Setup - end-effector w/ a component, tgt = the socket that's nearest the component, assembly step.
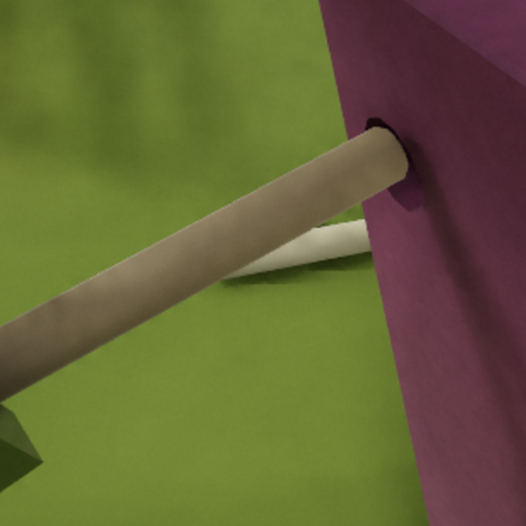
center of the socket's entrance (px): (394, 165)
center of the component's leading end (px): (395, 149)
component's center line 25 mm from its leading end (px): (66, 328)
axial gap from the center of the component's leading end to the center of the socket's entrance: 0.0012 m
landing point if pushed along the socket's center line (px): (409, 142)
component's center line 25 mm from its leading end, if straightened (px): (57, 311)
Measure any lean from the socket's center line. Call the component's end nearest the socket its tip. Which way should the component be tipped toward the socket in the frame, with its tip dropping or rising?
dropping
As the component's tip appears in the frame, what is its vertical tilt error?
Tip tilted up
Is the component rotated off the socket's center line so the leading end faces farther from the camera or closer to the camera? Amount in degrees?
closer, 4 deg
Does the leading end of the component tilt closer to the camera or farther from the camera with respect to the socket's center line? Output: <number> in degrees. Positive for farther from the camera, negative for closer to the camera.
-4
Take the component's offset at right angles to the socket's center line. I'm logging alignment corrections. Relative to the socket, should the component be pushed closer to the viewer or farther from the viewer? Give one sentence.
It should be pushed farther from the viewer.
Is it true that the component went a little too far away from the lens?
No
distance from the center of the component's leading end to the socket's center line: 0.0051 m
